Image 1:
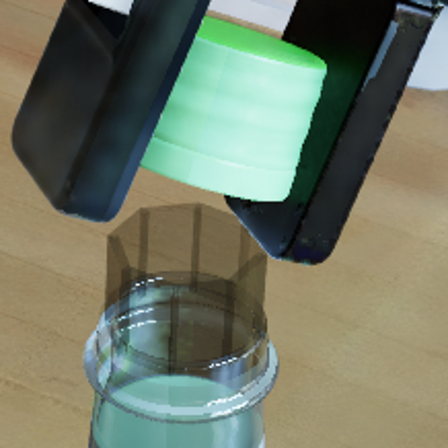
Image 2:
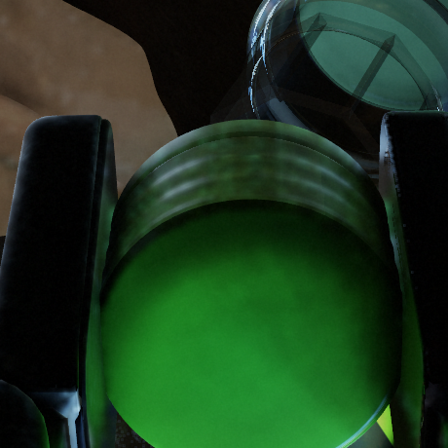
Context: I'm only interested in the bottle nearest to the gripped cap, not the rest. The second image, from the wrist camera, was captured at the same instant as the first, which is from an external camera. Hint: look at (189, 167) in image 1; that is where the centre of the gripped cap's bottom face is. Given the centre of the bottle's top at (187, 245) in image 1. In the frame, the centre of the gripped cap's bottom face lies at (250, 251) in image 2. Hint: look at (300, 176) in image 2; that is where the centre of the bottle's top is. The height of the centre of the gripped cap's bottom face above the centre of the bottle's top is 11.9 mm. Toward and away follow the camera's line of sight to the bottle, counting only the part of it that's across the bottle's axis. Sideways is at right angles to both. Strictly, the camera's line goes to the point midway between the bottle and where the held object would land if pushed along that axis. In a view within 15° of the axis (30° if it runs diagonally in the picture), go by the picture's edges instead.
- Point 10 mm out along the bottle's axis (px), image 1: (190, 179)
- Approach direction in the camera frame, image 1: [-0.06, 0.84, 0.55]
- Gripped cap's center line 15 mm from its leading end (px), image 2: (250, 330)
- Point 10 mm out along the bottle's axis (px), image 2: (261, 239)
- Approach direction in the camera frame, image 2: [0.37, -0.60, 0.71]
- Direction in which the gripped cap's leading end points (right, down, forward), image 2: [0.00, -0.42, 0.91]
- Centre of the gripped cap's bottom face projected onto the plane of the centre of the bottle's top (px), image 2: (296, 176)
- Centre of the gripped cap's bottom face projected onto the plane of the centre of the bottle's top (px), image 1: (185, 245)
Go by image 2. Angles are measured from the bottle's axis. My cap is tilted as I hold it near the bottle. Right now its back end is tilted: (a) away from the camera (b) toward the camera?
b
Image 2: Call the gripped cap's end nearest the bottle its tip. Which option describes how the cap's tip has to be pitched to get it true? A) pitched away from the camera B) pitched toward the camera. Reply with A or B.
B
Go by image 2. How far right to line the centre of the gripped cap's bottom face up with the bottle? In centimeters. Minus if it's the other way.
0.03
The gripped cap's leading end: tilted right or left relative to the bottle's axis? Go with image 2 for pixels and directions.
Left
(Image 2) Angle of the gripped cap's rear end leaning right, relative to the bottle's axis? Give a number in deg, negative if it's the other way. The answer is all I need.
13
